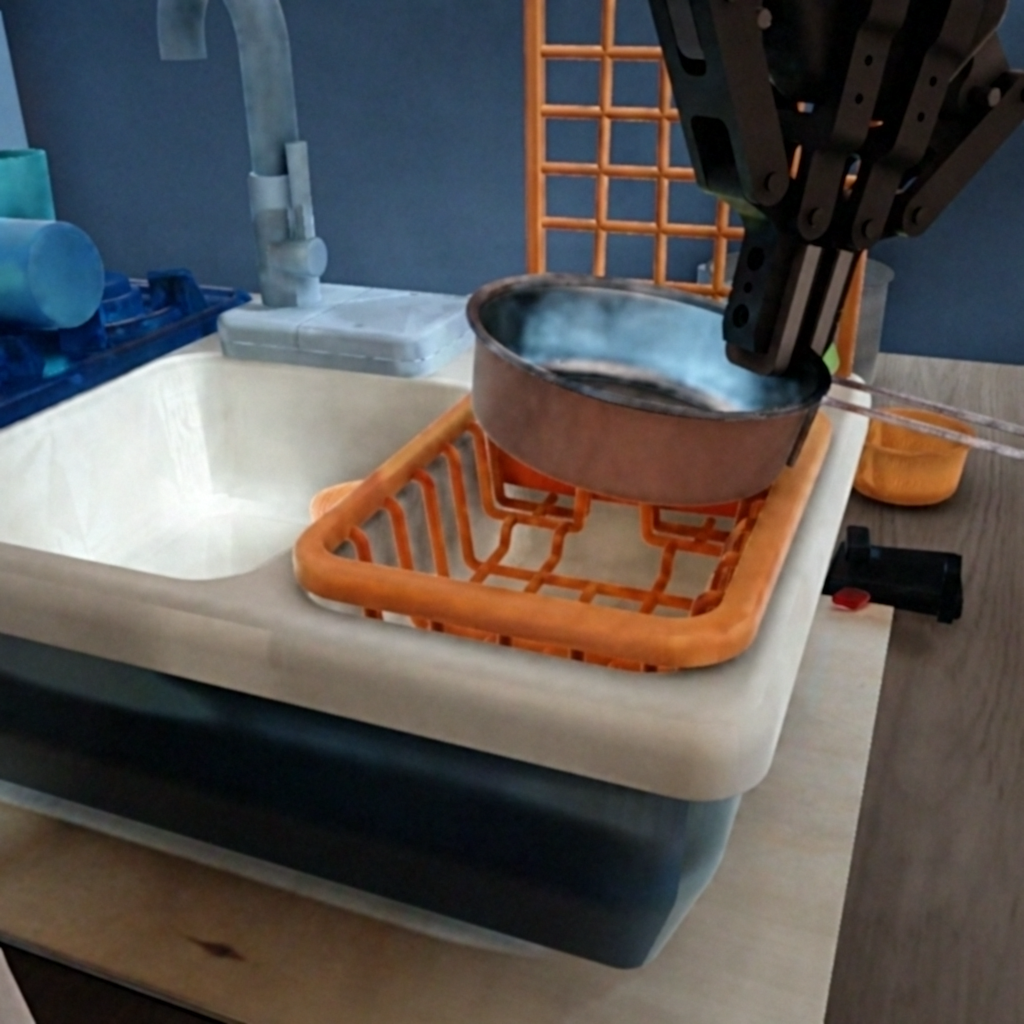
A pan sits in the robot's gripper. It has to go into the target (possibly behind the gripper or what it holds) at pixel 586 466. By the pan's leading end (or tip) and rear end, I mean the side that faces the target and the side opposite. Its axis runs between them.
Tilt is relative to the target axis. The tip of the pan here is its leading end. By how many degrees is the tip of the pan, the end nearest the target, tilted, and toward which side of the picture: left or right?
10° to the left
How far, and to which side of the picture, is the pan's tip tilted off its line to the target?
10° to the left
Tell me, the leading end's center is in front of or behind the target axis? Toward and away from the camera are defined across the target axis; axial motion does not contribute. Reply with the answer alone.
behind
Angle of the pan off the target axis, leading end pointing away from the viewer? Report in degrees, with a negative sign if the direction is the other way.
2
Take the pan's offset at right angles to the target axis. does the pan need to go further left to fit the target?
yes
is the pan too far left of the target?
no
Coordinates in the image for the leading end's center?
(625, 433)
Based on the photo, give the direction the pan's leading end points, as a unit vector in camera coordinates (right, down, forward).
[-0.16, 0.86, 0.48]
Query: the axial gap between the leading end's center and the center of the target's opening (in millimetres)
9.7 mm
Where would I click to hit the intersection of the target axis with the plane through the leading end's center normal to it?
(587, 435)
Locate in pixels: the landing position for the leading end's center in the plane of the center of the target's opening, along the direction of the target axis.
(624, 465)
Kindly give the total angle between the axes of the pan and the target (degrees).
11°
